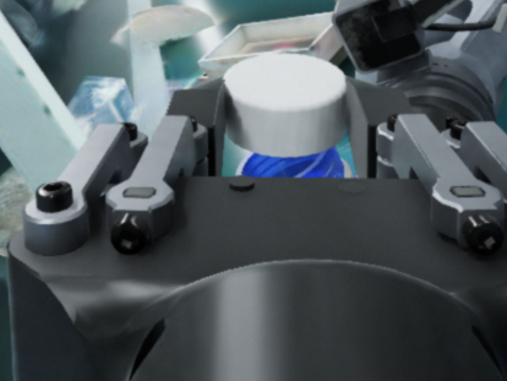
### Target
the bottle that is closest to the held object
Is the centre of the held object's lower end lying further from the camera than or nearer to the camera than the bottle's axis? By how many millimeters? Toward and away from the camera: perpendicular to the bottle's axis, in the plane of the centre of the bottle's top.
2.3 mm further

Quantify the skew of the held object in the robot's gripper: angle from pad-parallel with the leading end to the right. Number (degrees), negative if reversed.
0

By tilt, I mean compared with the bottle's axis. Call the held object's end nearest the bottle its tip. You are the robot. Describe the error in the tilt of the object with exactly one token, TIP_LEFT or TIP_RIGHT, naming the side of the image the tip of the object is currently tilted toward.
TIP_LEFT

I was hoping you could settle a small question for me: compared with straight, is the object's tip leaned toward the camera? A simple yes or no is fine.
No
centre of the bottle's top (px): [281, 158]
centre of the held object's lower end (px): [284, 124]
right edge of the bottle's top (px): [327, 135]
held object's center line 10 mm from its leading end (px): [284, 94]
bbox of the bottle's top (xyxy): [235, 128, 328, 191]
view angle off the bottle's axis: 62°
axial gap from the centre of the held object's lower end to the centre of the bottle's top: 8.1 mm
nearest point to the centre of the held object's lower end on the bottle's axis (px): [270, 135]
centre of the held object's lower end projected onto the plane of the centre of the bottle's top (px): [295, 146]
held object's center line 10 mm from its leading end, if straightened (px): [270, 96]
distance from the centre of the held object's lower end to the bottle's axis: 5.8 mm
